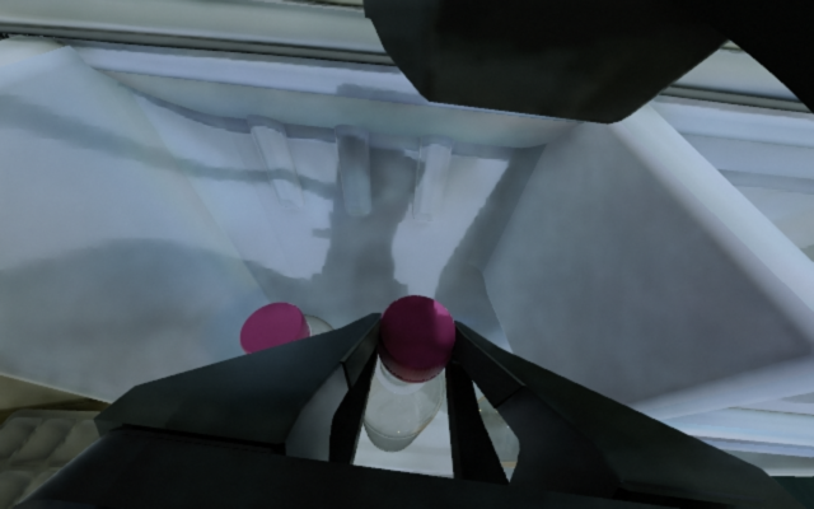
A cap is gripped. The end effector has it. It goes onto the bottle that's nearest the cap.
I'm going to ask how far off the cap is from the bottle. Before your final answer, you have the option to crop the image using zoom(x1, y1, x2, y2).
zoom(310, 300, 460, 450)
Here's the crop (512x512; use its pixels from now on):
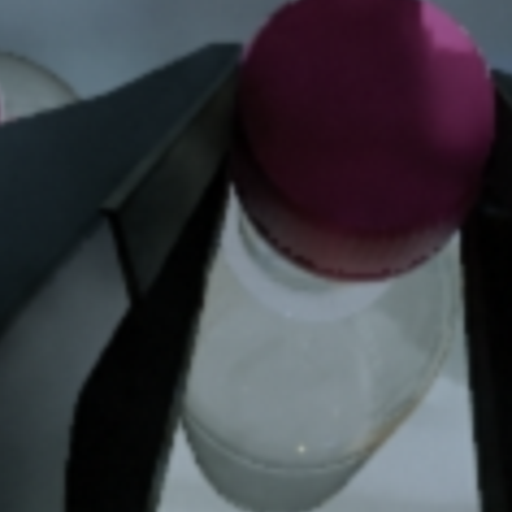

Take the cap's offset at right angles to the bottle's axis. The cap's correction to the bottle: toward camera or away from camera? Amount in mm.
Away from camera, 5 mm.

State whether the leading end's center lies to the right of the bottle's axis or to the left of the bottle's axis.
Right

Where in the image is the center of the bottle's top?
(319, 188)

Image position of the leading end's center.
(352, 149)

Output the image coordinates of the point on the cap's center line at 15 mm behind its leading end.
(367, 96)

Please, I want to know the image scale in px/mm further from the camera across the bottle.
6.6

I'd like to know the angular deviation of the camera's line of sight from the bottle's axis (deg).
20 degrees

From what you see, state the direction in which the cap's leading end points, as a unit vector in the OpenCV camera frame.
[-0.09, 0.67, 0.74]

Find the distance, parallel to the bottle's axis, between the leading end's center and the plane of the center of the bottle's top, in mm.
28 mm

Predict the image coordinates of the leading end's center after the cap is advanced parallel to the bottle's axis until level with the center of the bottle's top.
(334, 224)
